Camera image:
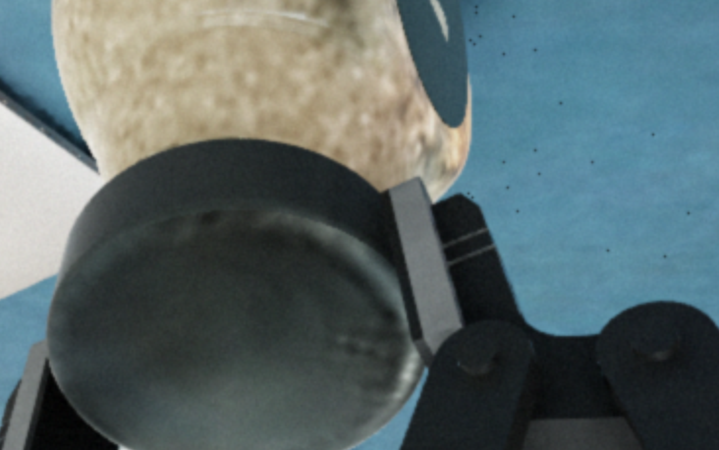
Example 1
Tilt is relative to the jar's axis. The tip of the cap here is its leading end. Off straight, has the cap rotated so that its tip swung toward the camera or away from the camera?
Away from the camera
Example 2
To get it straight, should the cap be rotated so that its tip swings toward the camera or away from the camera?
Toward the camera
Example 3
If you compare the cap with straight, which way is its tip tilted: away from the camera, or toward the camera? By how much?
Away from the camera, 18 degrees
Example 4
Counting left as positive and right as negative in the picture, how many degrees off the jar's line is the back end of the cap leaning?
-6°
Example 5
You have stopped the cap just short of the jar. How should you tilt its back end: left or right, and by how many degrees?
Left, 6°
